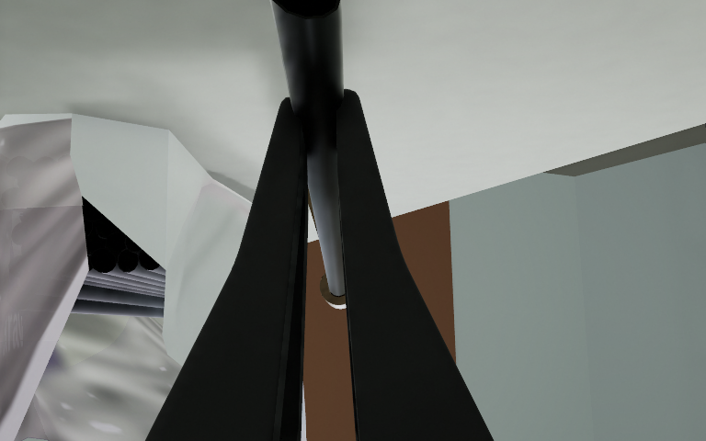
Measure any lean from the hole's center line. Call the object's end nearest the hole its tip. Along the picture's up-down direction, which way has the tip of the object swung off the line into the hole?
Downward
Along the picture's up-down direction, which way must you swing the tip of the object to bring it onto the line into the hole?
Upward
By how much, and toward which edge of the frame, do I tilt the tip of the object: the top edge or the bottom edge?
5° toward the top edge
